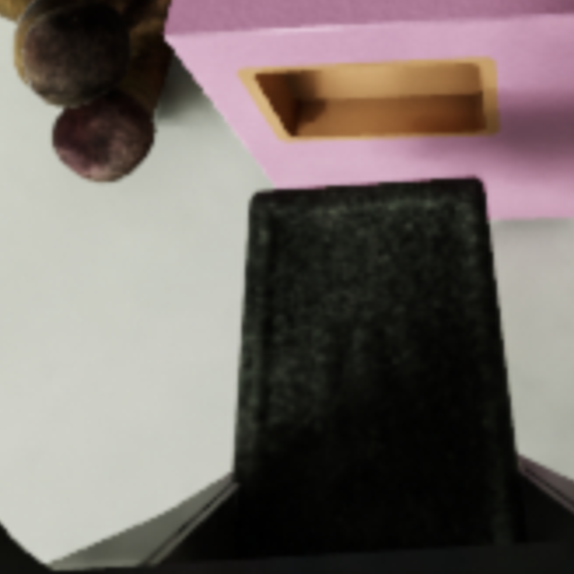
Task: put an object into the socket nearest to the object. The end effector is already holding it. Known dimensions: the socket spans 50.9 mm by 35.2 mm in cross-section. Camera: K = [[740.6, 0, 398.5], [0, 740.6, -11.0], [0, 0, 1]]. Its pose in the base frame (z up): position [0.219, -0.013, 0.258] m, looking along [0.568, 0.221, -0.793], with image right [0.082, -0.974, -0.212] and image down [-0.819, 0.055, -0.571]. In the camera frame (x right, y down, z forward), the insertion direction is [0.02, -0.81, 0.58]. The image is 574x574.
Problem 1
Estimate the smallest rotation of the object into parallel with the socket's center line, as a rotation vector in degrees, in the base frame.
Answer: [0, 2, -4]
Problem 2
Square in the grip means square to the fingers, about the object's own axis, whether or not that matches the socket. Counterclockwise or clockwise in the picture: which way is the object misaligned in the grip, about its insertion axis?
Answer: counterclockwise
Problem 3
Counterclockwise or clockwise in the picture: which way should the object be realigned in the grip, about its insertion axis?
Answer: clockwise
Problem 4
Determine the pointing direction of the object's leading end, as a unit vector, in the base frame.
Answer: [0.99, 0.13, 0.03]
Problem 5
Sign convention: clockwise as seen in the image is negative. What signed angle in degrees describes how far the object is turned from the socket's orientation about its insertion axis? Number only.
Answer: -5
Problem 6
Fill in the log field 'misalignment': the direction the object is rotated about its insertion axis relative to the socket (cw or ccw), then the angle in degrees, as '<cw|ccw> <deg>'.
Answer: cw 5
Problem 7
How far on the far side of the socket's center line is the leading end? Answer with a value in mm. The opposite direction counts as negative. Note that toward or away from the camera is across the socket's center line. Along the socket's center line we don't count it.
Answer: -0.2
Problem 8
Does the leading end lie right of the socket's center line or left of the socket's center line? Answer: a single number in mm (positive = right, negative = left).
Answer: 0.1
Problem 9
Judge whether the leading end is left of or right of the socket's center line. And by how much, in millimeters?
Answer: right, 0.1 mm
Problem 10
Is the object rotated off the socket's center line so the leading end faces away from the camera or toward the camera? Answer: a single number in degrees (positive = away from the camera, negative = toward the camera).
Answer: -1
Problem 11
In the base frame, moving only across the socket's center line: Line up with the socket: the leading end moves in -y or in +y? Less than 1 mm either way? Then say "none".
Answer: none
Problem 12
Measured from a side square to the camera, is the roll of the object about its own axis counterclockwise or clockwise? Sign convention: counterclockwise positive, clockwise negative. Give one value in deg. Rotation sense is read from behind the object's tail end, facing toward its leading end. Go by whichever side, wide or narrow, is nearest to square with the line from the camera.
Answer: 4
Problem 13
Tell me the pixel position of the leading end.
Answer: (371, 205)
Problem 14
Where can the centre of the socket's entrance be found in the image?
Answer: (375, 104)
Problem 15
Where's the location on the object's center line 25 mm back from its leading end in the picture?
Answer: (375, 329)
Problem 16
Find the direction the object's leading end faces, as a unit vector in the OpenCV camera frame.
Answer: [-0.05, -0.82, 0.56]
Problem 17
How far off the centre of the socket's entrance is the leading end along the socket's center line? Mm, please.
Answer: 24.6 mm
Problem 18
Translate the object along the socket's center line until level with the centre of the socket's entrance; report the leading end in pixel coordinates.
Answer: (376, 103)
